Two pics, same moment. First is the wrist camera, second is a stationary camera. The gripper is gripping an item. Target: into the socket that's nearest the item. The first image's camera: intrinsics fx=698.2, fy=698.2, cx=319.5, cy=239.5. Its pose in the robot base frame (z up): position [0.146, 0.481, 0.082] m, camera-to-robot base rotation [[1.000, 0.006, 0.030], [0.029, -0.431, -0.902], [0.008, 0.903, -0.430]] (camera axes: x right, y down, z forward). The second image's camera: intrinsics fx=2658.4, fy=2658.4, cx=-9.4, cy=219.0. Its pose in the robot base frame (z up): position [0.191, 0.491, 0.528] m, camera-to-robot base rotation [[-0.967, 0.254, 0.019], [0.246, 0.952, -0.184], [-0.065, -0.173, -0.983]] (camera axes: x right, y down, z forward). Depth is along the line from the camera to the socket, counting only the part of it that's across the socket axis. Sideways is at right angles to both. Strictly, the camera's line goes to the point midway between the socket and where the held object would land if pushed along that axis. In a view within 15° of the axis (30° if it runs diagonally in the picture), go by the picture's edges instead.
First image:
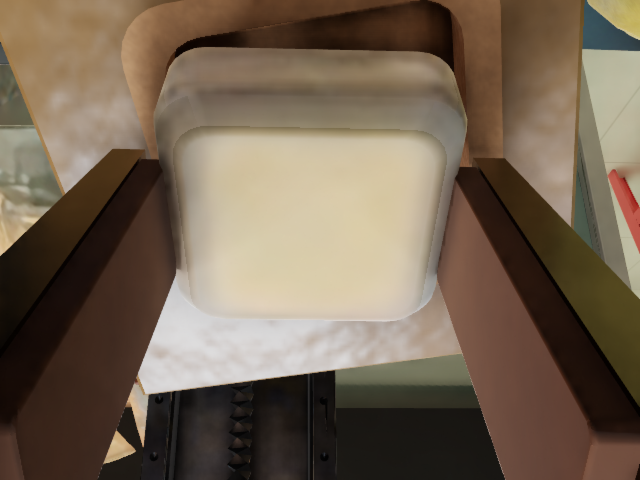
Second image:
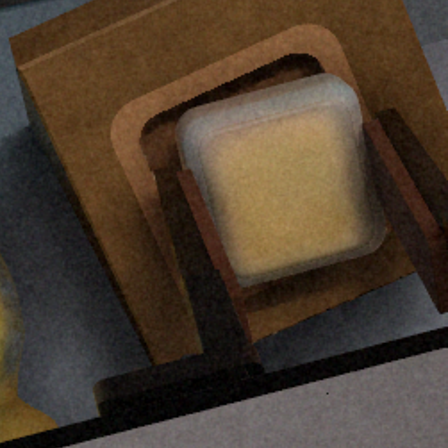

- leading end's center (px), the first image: [309, 168]
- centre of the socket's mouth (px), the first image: [328, 159]
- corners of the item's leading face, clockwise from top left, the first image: [161, 40], [461, 49], [422, 266], [189, 261]
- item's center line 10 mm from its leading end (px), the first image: [308, 217]
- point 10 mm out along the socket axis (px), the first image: [331, 195]
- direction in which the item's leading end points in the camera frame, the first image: [0.00, -0.66, 0.75]
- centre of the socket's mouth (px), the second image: [258, 169]
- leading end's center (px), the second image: [276, 175]
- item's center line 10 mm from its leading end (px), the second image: [284, 186]
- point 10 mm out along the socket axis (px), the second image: [267, 188]
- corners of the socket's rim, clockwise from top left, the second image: [130, 125], [313, 43], [384, 213], [206, 292]
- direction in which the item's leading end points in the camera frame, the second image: [-0.05, -0.21, 0.98]
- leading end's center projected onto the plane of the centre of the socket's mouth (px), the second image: [272, 168]
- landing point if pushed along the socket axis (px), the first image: [309, 155]
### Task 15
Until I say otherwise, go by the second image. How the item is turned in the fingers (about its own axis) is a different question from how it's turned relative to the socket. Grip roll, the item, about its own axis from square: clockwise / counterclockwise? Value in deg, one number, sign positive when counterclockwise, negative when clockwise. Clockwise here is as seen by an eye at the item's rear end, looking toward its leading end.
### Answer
0
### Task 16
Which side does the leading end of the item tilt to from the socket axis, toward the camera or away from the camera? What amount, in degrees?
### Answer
away, 9°
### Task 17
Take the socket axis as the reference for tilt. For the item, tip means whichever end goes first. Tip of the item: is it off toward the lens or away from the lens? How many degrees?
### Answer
Away from the lens, 9°
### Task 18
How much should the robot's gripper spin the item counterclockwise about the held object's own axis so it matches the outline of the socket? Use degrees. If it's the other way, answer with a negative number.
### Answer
+11
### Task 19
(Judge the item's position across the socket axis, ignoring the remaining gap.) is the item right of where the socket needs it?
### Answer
yes
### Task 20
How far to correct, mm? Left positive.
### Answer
2.4 mm
